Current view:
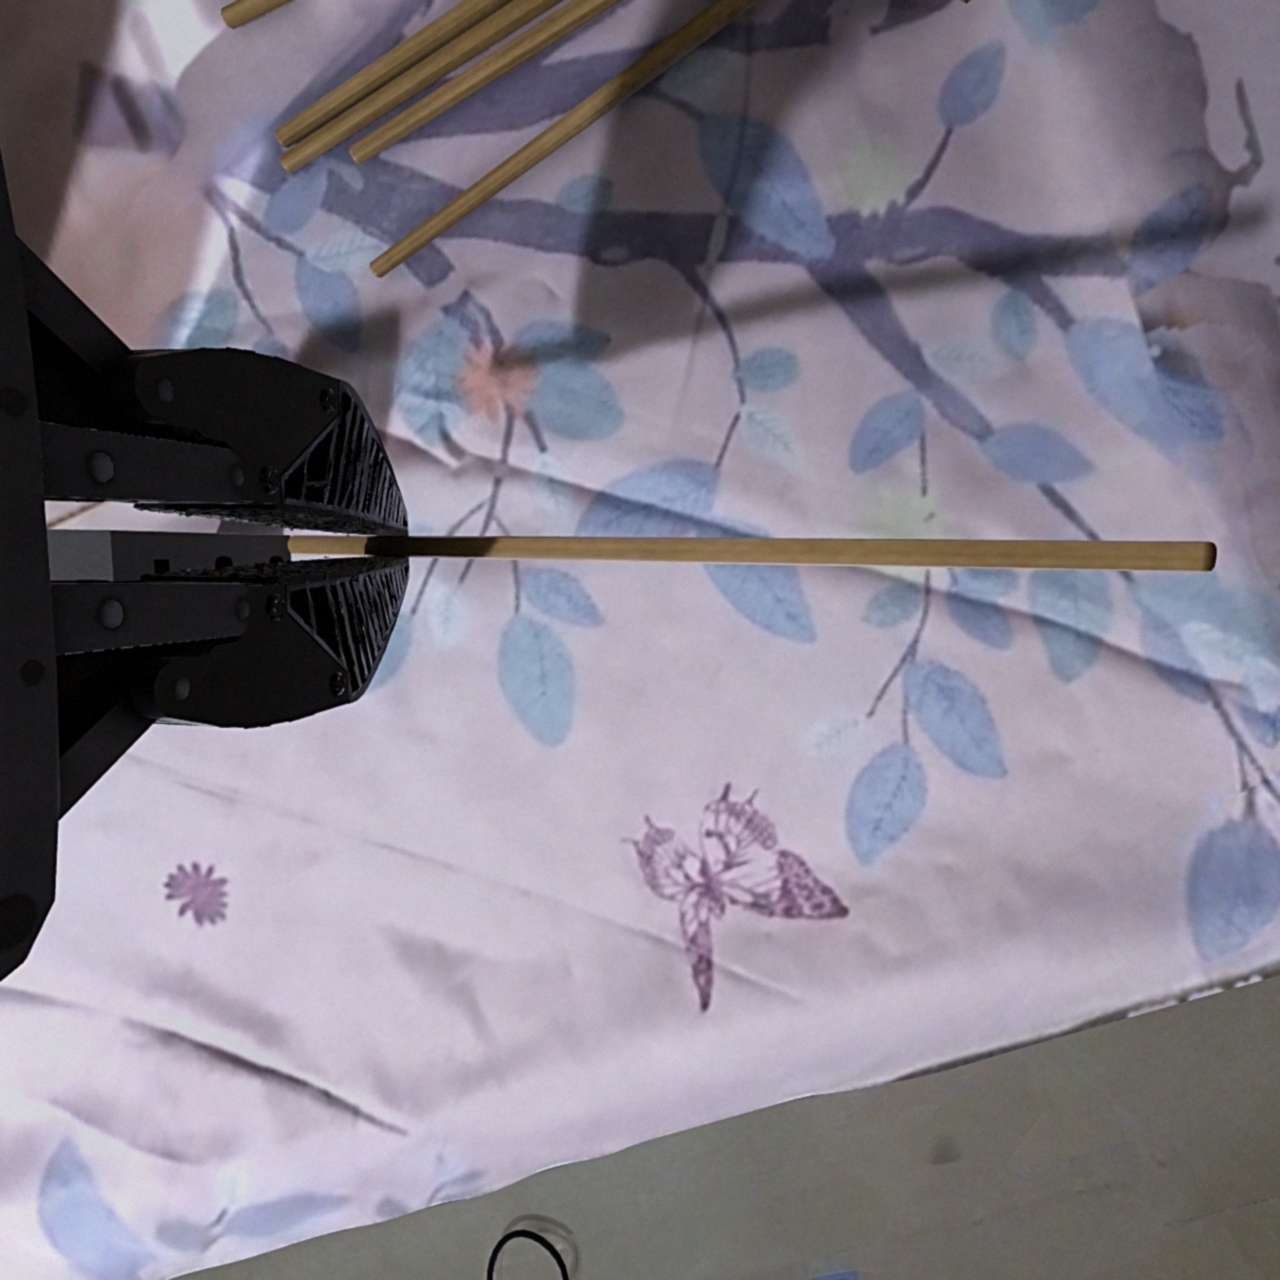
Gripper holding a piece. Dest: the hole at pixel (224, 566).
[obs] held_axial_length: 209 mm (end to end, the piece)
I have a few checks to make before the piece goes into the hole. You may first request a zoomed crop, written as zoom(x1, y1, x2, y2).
zoom(150, 350, 420, 620)
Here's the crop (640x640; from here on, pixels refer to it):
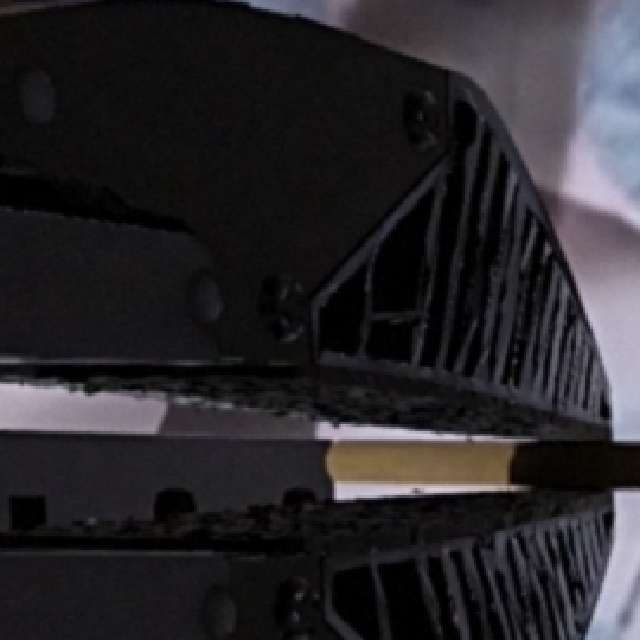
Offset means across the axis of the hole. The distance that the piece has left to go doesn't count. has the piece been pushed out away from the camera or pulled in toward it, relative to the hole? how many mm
pulled in toward the camera, 7 mm
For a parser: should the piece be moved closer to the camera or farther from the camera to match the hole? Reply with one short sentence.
It should be moved farther from the camera.
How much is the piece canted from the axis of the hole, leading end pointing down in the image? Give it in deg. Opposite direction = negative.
0
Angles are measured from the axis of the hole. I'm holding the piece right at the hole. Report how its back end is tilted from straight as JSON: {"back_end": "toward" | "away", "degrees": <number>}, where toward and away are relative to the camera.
{"back_end": "away", "degrees": 3}
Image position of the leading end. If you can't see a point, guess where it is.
(338, 462)
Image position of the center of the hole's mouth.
(175, 513)
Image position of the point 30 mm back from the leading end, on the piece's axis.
(572, 465)
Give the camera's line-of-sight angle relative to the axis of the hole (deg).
43 degrees
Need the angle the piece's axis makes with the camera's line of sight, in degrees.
50 degrees
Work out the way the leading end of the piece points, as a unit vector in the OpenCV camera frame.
[-0.96, -0.04, 0.27]
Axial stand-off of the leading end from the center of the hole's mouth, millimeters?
31 mm
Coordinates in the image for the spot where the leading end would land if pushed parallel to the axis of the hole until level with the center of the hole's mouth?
(127, 458)
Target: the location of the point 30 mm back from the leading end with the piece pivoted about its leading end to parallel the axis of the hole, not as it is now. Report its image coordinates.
(562, 466)
